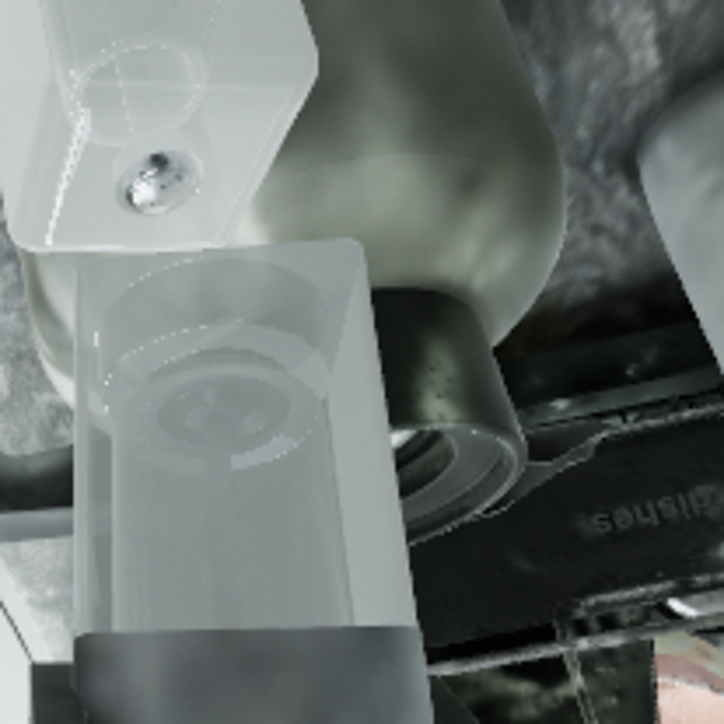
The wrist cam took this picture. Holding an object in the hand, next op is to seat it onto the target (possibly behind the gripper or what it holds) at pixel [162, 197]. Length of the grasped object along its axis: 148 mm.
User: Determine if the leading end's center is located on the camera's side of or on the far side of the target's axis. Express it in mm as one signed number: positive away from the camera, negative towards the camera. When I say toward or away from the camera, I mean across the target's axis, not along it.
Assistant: 13

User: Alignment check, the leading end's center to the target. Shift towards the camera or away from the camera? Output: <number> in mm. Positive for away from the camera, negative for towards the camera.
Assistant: -13

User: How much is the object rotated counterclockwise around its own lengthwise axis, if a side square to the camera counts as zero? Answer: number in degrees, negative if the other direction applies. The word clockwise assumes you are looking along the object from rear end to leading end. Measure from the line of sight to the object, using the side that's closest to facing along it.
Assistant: -4.8

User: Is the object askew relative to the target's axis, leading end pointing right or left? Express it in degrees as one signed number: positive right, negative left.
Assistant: 7.8

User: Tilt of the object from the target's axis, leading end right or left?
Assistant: Right

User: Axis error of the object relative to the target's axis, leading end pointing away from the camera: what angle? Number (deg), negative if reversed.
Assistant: 5.8

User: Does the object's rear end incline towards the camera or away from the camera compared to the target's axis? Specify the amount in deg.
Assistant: Towards, 5.8 degrees
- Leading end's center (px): (209, 334)
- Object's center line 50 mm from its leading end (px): (226, 582)
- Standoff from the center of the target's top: 22 mm
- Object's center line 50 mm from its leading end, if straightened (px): (271, 586)
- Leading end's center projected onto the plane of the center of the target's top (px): (185, 235)
